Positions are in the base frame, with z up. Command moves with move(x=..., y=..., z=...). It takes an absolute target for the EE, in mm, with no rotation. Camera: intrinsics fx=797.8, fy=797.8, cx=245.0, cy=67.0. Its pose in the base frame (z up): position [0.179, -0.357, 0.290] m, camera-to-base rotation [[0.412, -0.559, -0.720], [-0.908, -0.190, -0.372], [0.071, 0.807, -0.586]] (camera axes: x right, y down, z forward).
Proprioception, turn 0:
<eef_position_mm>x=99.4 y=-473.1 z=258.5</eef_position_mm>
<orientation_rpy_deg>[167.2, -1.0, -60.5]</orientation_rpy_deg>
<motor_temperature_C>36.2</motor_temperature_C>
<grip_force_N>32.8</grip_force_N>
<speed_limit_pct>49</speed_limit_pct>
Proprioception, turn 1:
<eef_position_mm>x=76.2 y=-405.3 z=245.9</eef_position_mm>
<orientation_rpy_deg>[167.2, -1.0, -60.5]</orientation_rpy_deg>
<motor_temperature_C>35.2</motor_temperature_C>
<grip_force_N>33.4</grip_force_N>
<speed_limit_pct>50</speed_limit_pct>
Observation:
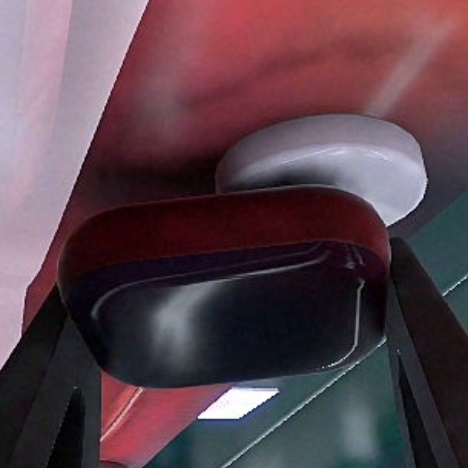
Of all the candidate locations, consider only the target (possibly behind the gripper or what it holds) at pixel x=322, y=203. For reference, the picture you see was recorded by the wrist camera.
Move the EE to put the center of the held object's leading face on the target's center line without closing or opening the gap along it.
move(x=88.4, y=-414.7, z=245.9)

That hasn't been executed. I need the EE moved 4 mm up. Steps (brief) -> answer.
Now at x=76.2 y=-405.3 z=245.9
Move by x=0.0 y=0.0 z=4.0
x: 76.2 + 0.0 = 76.2
y: -405.3 + 0.0 = -405.3
z: 245.9 + 4.0 = 249.9
Answer: move(x=76.2, y=-405.3, z=249.9)

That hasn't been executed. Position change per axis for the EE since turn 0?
x=-23.2 y=67.8 z=-12.6
